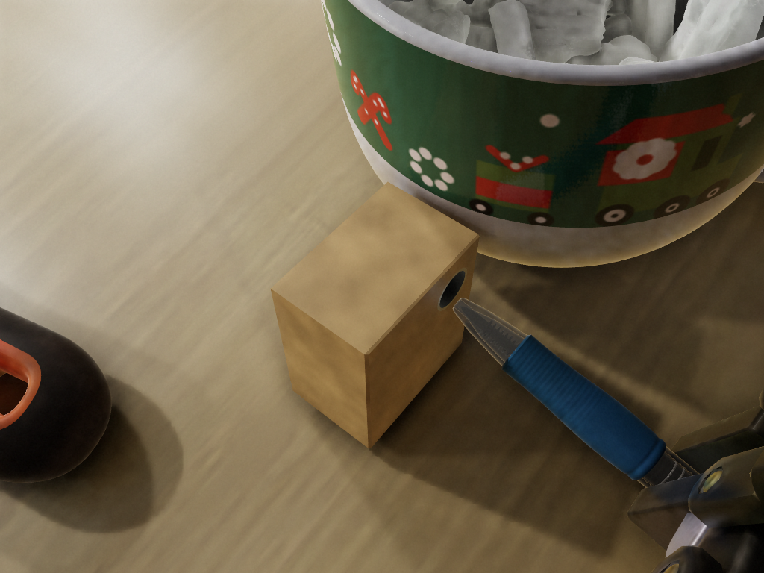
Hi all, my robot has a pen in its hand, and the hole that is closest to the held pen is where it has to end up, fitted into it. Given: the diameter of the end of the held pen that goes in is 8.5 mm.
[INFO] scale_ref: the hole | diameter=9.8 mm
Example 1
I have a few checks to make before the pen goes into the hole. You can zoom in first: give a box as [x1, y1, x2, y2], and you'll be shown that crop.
[370, 230, 550, 410]
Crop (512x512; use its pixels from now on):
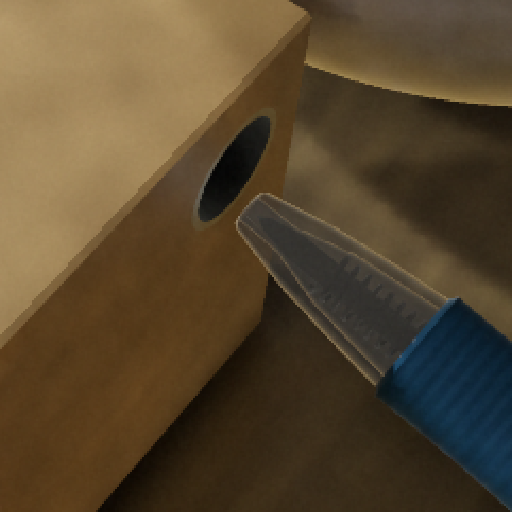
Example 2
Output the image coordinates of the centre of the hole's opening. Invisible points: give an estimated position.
(234, 169)
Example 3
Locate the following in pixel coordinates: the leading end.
(248, 207)
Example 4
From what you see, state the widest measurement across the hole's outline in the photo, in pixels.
123 px
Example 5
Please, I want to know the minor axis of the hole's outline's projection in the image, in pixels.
36 px
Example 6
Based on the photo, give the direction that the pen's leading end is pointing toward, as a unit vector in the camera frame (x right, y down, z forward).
[-0.74, -0.64, 0.21]
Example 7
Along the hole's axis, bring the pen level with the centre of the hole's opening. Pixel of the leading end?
(231, 197)
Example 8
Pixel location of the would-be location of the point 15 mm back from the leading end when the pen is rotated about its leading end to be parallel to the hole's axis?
(405, 306)
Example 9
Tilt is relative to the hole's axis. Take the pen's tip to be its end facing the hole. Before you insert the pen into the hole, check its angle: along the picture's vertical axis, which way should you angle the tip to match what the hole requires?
Down
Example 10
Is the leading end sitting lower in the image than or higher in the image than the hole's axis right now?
Lower
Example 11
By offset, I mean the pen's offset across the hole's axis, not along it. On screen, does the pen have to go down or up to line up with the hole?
Up
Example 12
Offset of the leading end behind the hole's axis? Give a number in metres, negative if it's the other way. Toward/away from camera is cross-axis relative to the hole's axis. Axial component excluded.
0.0034
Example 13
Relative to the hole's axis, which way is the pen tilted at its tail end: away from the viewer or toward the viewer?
Away
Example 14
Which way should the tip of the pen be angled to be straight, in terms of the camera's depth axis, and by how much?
Away from the camera, 9°
